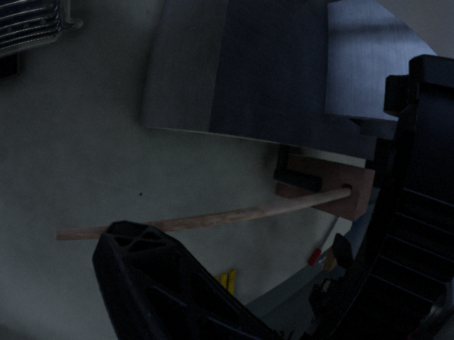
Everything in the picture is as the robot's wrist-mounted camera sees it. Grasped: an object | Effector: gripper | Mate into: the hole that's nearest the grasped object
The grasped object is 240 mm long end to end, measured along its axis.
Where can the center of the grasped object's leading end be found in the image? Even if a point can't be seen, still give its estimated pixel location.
(347, 191)
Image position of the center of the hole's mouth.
(346, 189)
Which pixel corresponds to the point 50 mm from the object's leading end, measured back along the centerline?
(326, 196)
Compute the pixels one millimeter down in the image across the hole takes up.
0.9
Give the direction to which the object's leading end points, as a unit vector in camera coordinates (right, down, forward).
[0.82, -0.01, 0.57]
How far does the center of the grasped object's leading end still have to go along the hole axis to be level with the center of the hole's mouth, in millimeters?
Hard to tell at this size: roughly 0 to 18 mm. A closer look would help.
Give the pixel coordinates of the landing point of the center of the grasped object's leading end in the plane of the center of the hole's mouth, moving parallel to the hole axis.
(349, 191)
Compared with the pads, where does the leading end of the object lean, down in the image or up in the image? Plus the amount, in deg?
down, 1°
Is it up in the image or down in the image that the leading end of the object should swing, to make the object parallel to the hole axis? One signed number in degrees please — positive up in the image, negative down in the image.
0
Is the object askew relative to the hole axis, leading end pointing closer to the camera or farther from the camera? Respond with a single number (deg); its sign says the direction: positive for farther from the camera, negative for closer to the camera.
-5
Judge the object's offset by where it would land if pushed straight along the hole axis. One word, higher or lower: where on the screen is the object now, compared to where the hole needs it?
lower
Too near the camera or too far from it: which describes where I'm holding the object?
Too near the camera.
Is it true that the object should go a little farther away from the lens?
Yes
